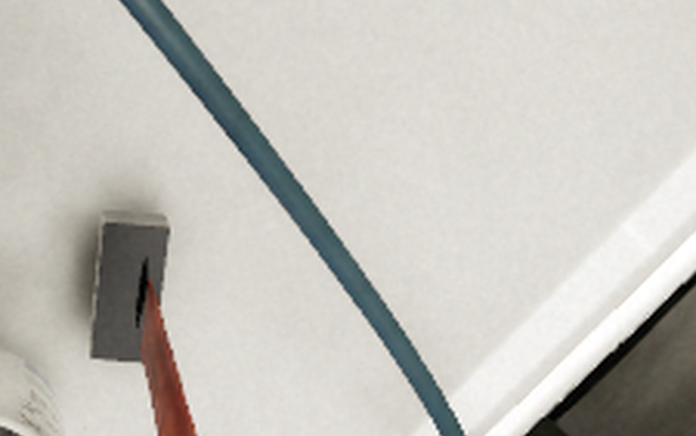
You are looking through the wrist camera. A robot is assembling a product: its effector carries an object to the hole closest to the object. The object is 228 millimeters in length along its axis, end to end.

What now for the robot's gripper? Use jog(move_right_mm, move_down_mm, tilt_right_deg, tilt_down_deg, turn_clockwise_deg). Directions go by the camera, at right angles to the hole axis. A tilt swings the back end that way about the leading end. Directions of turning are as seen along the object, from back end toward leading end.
jog(0.0, -1.6, -1, 0, 0)
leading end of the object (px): (145, 315)
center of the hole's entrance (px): (142, 294)
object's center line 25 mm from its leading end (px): (150, 333)
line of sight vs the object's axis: 15 deg
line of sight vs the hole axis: 14 deg
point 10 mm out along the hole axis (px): (143, 300)
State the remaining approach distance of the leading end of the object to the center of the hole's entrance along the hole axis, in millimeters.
Unclear from nearly end-on: roughly 12 to 51 mm. A side view would help.
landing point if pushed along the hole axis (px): (141, 298)
